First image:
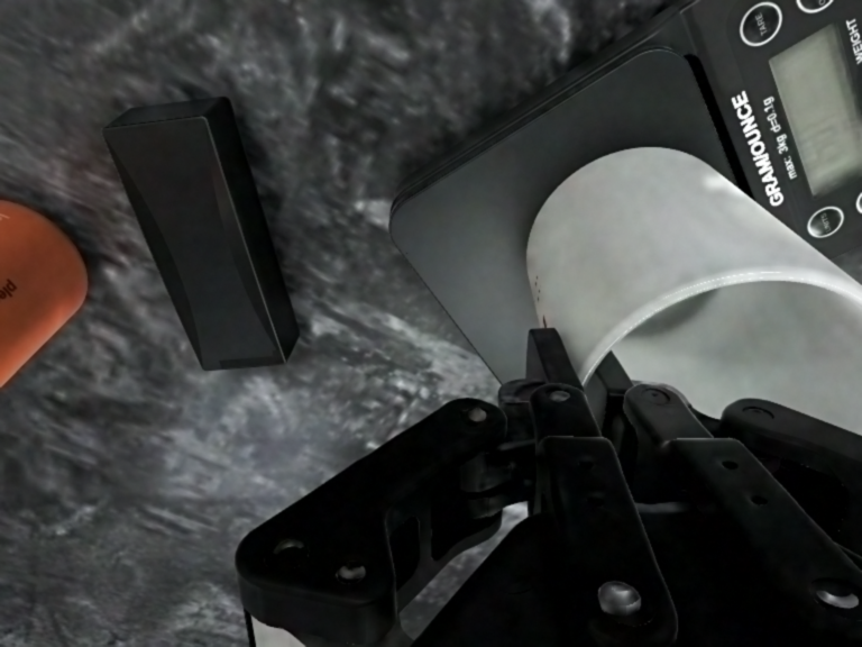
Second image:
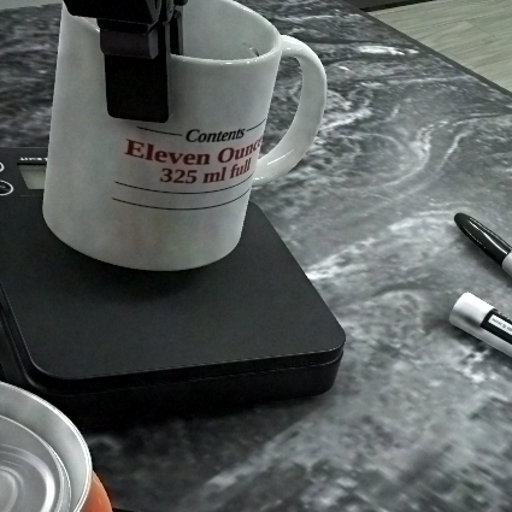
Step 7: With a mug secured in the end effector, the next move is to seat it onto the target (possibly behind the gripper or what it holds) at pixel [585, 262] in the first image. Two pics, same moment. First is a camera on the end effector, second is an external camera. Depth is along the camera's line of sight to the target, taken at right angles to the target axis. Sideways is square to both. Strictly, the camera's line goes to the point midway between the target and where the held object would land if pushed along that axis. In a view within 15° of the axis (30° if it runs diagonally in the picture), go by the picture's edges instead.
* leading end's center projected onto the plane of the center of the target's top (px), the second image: (139, 249)
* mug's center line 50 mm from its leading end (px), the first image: (670, 317)
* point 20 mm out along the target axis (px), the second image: (170, 234)
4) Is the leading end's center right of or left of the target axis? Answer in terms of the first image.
right
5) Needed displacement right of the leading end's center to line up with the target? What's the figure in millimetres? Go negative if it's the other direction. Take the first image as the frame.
-17.4
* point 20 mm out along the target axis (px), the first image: (594, 286)
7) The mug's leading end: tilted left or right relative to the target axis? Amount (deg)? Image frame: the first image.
left, 1°
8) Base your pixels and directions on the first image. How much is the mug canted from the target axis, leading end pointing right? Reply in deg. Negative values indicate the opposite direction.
-1
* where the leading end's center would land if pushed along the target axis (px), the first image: (620, 232)
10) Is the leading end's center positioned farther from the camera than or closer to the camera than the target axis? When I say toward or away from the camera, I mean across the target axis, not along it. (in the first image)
closer
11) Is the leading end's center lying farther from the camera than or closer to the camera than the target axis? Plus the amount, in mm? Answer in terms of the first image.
closer, 5.8 mm
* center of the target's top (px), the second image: (163, 272)
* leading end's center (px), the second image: (144, 222)
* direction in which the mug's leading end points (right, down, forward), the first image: [0.02, -0.54, 0.84]
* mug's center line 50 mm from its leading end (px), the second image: (161, 119)
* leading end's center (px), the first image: (629, 248)
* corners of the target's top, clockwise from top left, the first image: (372, 219), (676, 27), (785, 302), (524, 417)
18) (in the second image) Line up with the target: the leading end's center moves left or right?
right
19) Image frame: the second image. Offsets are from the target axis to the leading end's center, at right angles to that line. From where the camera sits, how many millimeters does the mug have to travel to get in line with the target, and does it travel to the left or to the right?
11.0 mm, to the right
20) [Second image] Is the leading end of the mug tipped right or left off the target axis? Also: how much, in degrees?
right, 1°
